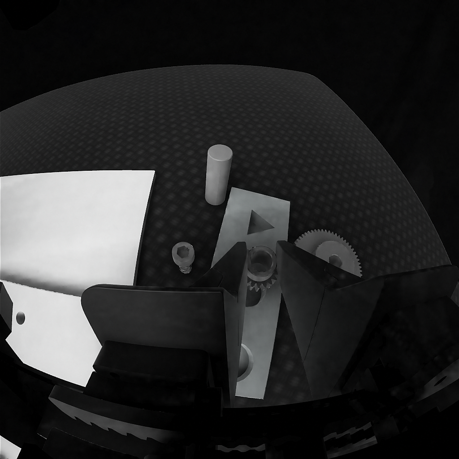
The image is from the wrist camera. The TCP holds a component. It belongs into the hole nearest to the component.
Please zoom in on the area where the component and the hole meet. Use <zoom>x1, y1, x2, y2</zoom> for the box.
<zoom>200, 250, 300, 350</zoom>
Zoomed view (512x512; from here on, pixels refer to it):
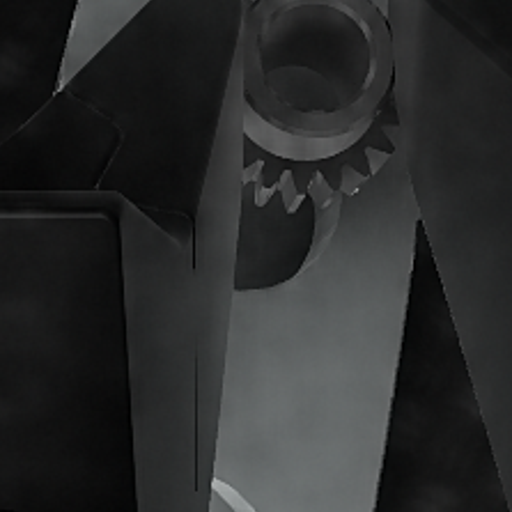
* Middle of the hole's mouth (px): (240, 188)
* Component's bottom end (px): (293, 110)
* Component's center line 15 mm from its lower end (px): (309, 71)
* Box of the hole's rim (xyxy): [137, 91, 341, 290]
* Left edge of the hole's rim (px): (136, 186)
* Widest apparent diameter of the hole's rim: 207 px
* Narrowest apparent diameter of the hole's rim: 195 px
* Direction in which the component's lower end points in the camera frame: [0.01, 0.42, 0.91]
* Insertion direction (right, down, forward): [-0.12, 0.48, 0.87]
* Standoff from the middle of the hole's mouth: 10 mm
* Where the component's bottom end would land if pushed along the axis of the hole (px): (273, 138)
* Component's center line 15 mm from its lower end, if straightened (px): (328, 61)
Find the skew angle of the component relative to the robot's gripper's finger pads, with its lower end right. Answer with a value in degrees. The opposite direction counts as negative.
-0.9
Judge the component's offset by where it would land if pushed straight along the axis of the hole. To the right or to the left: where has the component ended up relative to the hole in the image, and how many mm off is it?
To the right, 4 mm
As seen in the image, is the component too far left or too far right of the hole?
Too far right
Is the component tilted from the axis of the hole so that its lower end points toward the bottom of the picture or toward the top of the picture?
Up
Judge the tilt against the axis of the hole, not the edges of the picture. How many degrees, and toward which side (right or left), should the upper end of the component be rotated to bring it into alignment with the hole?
7.4° to the right
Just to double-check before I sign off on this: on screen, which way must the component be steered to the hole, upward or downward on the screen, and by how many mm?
Downward, 6 mm
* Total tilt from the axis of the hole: 8.4°
